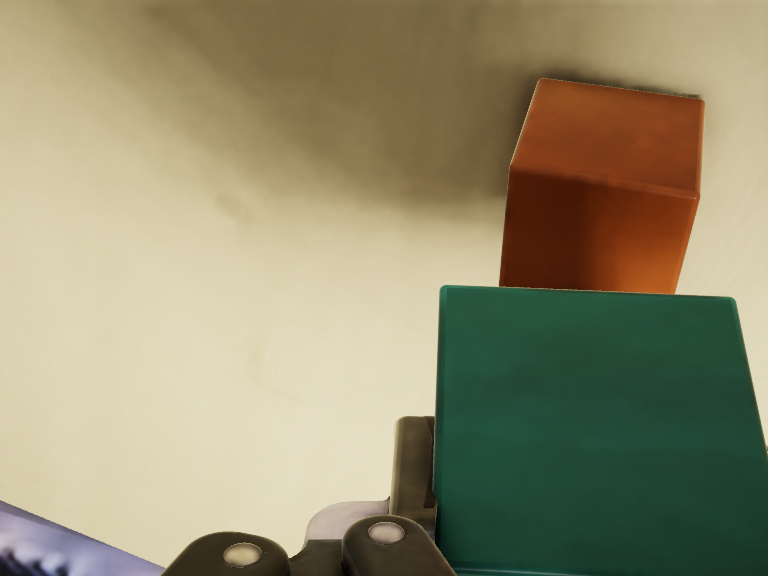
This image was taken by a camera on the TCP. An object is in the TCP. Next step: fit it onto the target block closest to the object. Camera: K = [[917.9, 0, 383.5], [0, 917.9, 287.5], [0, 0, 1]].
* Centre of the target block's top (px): (590, 252)
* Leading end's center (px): (568, 362)
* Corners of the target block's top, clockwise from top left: (508, 164), (704, 195), (665, 333), (494, 301)
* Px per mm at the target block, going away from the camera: 3.6
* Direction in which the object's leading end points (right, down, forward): [0.07, -0.81, 0.59]
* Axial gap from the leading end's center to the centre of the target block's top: 34.5 mm
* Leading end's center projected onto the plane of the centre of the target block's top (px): (590, 251)
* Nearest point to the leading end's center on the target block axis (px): (568, 364)
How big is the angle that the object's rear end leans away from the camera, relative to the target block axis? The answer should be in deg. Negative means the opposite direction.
12
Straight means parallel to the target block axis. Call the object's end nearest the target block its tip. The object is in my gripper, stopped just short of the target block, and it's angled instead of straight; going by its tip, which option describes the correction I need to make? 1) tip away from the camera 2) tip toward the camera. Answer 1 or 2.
1
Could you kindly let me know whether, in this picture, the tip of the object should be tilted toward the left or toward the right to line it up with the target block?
The tip should be tilted toward the right.
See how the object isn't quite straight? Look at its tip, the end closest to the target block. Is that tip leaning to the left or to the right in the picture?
Left
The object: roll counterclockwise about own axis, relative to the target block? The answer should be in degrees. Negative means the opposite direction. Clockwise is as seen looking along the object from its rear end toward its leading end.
-1
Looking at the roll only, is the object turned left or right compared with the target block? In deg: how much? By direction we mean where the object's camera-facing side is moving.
1 degree right
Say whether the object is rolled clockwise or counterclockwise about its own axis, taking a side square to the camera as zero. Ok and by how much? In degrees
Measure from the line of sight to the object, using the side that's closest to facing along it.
10 degrees clockwise
